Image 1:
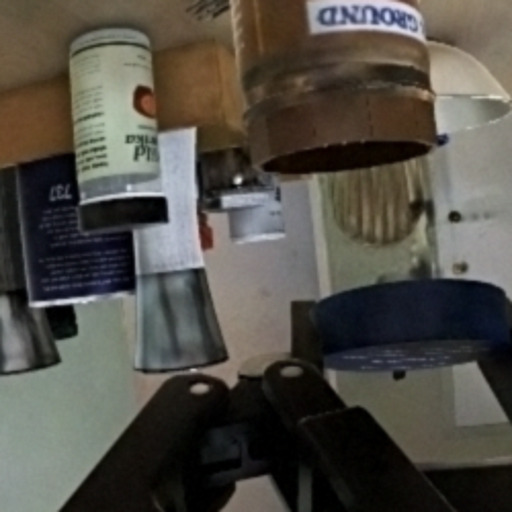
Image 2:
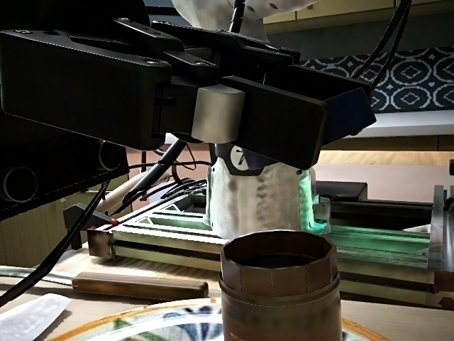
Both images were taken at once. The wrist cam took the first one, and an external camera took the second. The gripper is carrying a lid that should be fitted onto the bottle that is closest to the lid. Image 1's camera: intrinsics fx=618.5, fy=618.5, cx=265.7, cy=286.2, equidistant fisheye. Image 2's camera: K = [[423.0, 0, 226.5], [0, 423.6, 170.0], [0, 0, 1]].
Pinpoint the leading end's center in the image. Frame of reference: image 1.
[408, 306]
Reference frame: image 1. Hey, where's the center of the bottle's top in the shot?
[345, 160]
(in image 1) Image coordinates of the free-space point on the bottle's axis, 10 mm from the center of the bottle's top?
[350, 201]
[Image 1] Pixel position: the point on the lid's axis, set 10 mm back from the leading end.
[411, 344]
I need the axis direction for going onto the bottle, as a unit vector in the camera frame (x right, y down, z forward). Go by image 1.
[-0.11, -0.99, -0.05]
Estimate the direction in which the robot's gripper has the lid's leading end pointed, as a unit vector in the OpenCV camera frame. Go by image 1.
[-0.03, -0.96, 0.27]
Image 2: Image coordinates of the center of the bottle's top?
[276, 246]
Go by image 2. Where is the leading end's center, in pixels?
[310, 145]
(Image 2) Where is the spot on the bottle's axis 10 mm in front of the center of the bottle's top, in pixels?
[275, 221]
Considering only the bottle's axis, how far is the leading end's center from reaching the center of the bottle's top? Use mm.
37.3 mm
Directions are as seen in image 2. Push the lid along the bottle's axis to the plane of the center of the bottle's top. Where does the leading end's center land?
[314, 239]
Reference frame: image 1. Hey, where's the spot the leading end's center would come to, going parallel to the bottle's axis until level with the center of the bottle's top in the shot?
[392, 161]
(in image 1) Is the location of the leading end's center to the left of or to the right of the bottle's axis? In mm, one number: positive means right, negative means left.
+11.4
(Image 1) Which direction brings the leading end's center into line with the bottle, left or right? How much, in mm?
Left, 11.4 mm
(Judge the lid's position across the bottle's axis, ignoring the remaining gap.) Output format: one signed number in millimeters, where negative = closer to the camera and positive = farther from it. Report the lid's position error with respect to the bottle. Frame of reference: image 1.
12.1
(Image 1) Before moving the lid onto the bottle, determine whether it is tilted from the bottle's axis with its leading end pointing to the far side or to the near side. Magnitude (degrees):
Far side, 19 degrees
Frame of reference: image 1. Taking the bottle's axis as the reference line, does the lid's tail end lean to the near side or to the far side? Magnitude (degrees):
Near side, 19 degrees
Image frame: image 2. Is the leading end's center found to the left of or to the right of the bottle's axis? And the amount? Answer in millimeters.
Right, 14.7 mm
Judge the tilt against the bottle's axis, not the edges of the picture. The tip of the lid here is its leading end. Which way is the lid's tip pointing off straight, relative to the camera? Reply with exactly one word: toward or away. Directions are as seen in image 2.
toward
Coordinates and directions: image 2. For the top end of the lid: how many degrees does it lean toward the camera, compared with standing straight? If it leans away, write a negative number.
-4°
